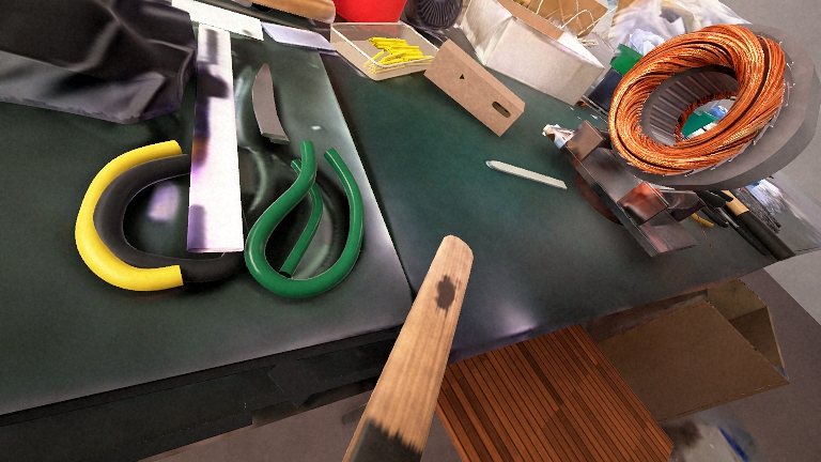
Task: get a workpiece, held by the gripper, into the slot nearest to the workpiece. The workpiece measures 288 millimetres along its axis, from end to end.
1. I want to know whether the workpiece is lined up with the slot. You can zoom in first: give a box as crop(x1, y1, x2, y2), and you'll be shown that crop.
crop(350, 30, 720, 400)
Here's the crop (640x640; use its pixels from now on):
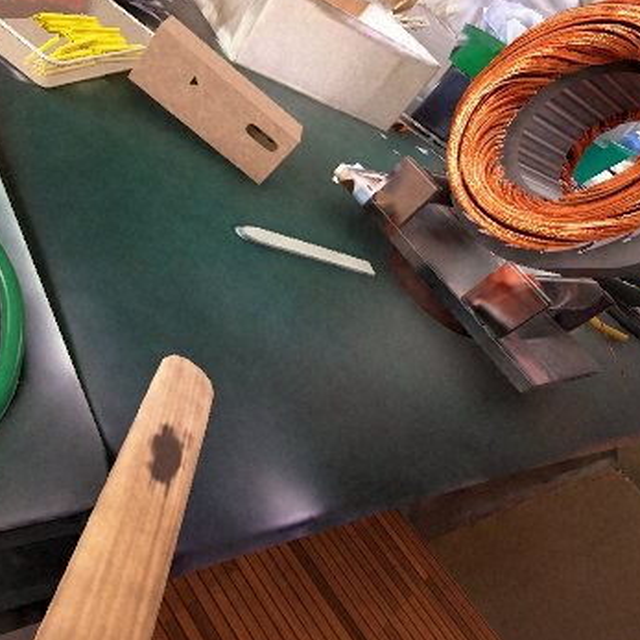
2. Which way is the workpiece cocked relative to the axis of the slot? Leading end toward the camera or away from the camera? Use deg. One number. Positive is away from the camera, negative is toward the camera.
-4
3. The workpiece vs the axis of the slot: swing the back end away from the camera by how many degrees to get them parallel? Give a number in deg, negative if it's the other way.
-4
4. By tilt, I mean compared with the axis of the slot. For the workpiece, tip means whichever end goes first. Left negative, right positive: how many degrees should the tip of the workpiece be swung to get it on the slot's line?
-2°
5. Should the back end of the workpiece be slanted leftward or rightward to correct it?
It should be slanted rightward.
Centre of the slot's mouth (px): (261, 137)
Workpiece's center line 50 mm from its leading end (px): (150, 482)
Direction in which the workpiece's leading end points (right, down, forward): [0.35, -0.66, 0.67]
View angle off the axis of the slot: 19 deg
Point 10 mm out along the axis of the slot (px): (260, 143)
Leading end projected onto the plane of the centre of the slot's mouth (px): (260, 135)
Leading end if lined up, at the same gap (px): (195, 369)
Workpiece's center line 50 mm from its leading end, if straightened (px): (159, 477)
